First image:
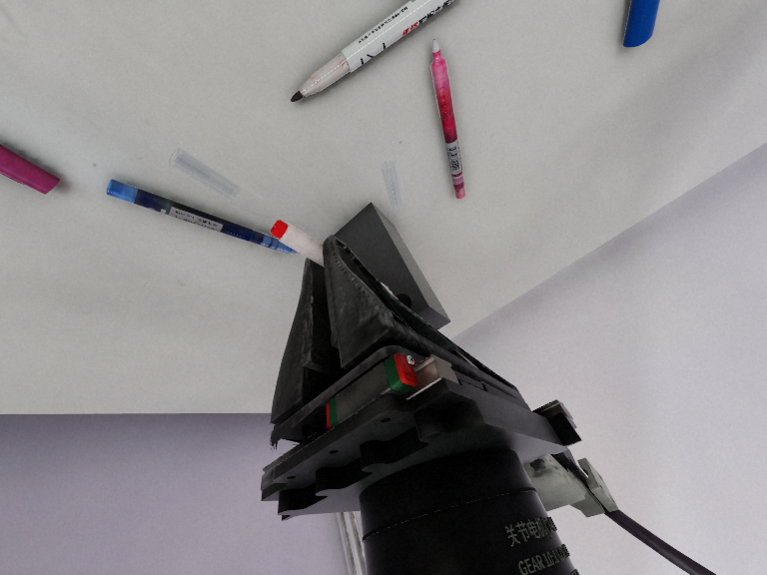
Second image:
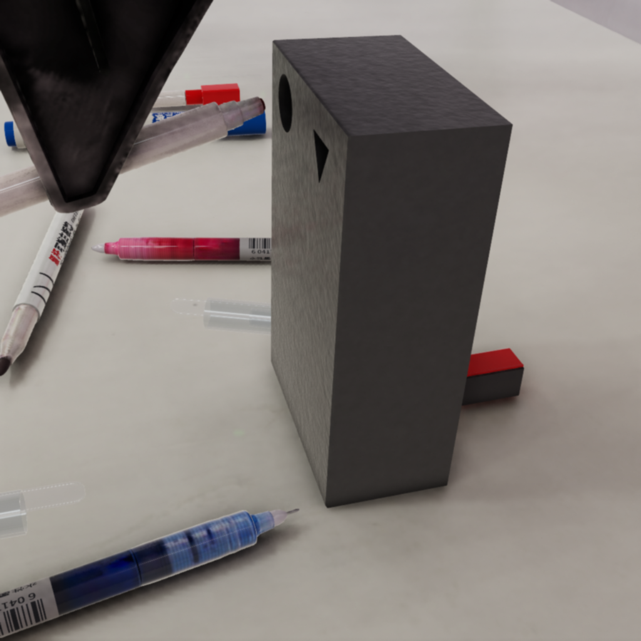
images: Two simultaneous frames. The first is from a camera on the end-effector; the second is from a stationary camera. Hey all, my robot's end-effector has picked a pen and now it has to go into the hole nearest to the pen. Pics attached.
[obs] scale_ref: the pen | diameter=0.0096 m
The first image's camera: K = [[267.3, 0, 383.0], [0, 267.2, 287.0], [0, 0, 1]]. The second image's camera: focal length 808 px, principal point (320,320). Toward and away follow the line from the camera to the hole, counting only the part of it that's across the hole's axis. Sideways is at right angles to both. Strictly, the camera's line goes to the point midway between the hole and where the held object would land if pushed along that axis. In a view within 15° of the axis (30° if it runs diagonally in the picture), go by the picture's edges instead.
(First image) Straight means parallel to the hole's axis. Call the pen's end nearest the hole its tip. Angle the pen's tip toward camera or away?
away
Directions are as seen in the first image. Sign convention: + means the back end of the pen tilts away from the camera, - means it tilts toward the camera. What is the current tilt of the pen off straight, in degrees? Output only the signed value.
+15.1
